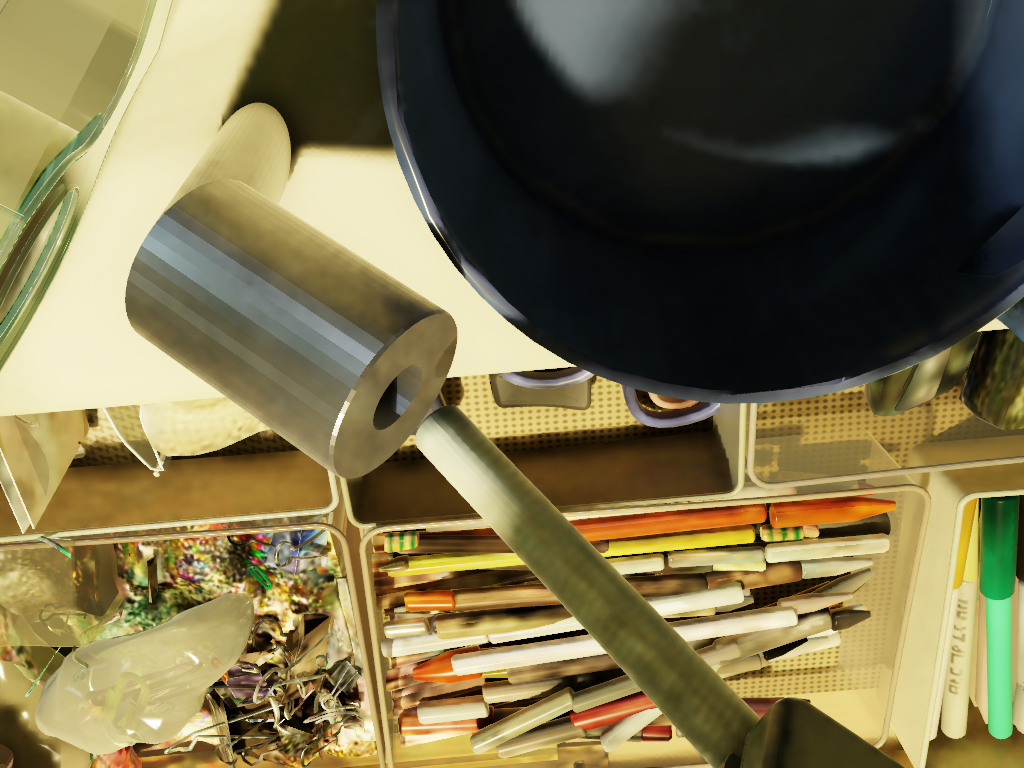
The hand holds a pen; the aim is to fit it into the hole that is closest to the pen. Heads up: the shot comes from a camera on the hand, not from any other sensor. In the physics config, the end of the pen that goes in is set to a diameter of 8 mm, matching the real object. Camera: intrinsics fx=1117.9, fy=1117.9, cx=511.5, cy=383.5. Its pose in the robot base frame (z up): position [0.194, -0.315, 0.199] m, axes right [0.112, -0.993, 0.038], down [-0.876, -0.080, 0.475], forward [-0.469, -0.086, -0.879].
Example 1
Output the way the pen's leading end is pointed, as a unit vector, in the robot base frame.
[0.25, 0.64, -0.72]
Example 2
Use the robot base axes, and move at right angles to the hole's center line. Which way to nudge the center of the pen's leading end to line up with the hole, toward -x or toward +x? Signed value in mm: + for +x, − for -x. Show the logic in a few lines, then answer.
Move toward the bottom of the picture ≈ -0.3 mm, along [-0.76, 0.49, 0.43]
Move further from the camera ≈ -3.3 mm, along [-0.61, -0.30, -0.73]
x: -0.3 × -0.76 + -3.3 × -0.61 = 2.2 mm
So: 2.2
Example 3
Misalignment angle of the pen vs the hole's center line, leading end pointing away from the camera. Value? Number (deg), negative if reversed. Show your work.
If it were straight, the pen would be seen about 71° from end-on
It's seen about 61° from end-on
Its back end leans 71 - 61 = 10° nearer to the camera, so its leading end points further from the camera
So: 10
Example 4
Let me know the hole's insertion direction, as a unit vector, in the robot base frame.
[0.23, 0.82, -0.53]
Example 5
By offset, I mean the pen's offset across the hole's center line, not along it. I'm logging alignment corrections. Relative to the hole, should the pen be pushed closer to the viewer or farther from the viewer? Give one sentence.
It should be pushed closer to the viewer.
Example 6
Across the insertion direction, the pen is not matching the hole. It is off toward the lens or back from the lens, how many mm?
Back from the lens, 3.3 mm.
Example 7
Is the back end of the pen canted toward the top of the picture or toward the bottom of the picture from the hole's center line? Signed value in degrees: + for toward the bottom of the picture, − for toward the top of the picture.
11
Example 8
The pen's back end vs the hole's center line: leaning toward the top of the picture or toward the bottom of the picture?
Down
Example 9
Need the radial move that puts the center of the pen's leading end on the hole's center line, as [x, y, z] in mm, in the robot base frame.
[2.2, 0.8, 2.2]
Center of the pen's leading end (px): (436, 425)
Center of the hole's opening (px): (398, 397)
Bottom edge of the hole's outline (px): (376, 429)
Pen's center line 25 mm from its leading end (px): (552, 547)
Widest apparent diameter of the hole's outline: 77 px
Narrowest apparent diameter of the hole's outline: 28 px
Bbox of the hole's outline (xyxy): [373, 364, 422, 430]
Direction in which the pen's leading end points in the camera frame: [-0.63, -0.62, 0.46]
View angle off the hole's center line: 69 degrees
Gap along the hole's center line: 5.8 mm
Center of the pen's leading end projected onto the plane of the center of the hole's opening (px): (404, 403)
